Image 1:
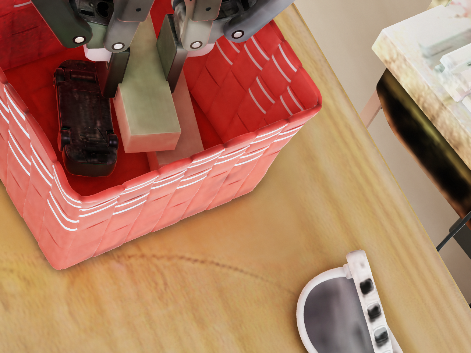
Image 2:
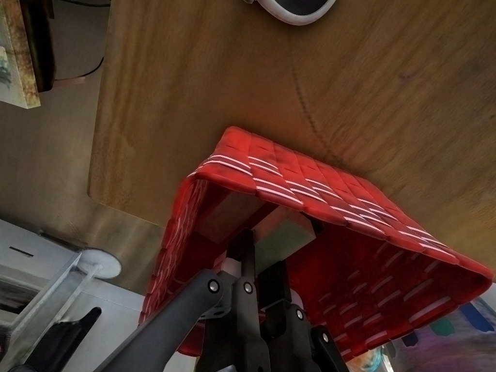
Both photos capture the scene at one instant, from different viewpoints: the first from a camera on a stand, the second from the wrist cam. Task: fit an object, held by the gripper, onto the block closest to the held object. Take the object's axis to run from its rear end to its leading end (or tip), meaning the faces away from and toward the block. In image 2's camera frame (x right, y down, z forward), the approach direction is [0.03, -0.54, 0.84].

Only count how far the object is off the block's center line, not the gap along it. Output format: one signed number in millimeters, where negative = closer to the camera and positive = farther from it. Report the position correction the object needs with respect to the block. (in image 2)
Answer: -10.6
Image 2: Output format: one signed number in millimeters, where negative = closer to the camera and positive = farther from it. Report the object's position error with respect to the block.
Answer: 10.6
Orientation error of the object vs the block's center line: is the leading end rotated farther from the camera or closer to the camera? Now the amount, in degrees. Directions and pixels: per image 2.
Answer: 0.7° closer
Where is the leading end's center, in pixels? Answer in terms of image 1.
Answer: (133, 86)
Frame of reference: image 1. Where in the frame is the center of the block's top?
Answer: (167, 100)
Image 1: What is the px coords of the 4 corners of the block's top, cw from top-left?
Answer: (129, 42), (176, 41), (208, 161), (158, 164)
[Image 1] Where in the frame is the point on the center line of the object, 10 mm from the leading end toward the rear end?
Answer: (137, 73)
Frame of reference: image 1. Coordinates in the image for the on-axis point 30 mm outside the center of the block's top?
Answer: (181, 64)
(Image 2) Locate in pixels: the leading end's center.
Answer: (258, 241)
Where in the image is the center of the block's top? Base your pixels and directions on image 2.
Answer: (233, 212)
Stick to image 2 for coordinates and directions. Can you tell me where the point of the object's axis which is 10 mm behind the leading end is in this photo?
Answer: (258, 253)
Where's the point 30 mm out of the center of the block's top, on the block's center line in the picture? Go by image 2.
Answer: (229, 242)
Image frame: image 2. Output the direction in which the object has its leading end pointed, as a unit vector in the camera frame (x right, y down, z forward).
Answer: [0.03, -0.55, 0.84]
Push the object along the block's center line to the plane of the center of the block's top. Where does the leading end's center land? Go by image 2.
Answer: (258, 223)
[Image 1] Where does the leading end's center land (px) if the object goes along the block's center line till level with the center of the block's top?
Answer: (126, 107)
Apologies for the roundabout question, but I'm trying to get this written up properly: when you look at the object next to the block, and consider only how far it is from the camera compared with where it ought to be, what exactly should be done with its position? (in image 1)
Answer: Move it farther from the camera
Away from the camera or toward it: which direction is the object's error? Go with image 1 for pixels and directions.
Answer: Toward the camera.
